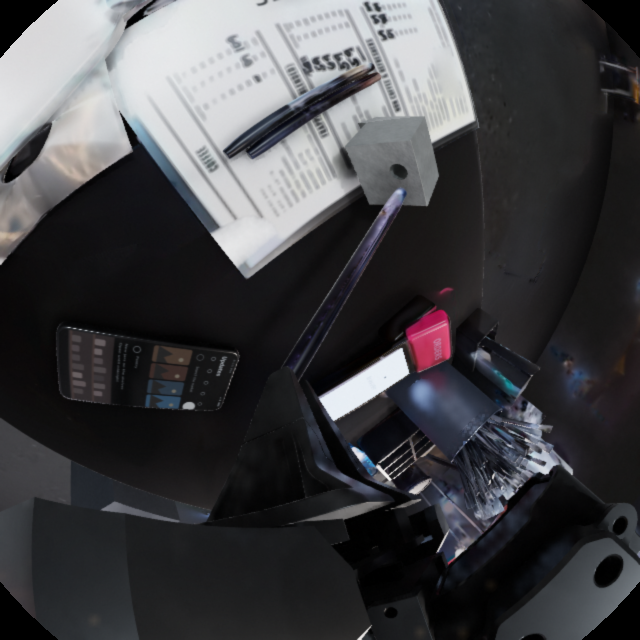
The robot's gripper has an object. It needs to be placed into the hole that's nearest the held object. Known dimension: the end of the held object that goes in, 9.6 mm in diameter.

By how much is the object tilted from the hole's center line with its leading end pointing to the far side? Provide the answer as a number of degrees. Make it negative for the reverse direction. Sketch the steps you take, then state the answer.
If it were straight, the object would be seen about 40° from end-on
It's seen about 42° from end-on
Its tail end leans 42 - 40 = 2° to the far side, so its leading end points to the near side
So: -2
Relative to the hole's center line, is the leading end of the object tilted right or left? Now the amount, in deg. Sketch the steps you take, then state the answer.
Leading end at [401, 191]
50 mm back along its center line: [371, 241]
If it were straight, that would be at [376, 241]
The difference has a component of 4.2 px left
At about 1.75 px/mm, that's 4.2 / 1.75 = 2.4 mm
Its tail end leans asin(2.4 / 50) = 3° that way, so its leading end points right
So: 3° right
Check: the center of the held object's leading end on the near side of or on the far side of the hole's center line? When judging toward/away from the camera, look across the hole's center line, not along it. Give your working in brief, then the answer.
Leading end at [401, 191], hole at [398, 171]
Gap along the axis ≈ 6.7 mm
Pushed straight in, it lands at [404, 186]
Its miss has a component of 10.0 px to the far side
Scale that way ≈ 1.11 px/mm
Offset = 10.0 / 1.11 = 9.0 mm
So: Far side
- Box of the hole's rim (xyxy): [389, 163, 407, 179]
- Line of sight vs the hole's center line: 37°
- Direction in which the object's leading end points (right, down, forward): [0.50, -0.81, 0.30]
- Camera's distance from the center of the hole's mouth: 20.0 cm
